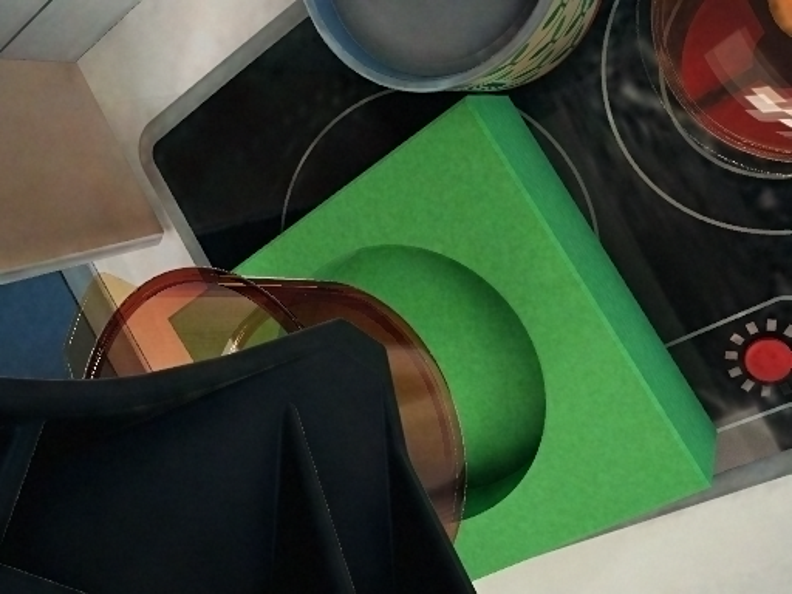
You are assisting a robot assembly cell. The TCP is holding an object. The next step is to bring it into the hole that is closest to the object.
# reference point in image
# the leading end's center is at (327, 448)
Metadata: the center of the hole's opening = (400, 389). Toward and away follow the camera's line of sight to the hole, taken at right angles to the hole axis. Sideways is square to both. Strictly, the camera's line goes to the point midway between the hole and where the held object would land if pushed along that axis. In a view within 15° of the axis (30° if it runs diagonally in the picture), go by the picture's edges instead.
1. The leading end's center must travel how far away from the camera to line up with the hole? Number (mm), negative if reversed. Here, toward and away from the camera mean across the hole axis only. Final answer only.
0
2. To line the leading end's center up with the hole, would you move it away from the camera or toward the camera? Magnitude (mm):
0 mm
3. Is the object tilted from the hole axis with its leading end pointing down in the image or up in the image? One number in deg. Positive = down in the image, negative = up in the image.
17
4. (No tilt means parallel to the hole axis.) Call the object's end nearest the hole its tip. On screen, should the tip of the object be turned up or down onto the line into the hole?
up
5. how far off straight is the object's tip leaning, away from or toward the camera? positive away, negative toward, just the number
-4°
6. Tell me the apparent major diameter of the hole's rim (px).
295
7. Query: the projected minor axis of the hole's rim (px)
253
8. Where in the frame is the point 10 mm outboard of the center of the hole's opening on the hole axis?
(386, 401)
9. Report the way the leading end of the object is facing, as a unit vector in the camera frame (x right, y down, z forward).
[0.60, -0.03, 0.80]
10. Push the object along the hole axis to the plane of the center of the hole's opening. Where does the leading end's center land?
(399, 389)
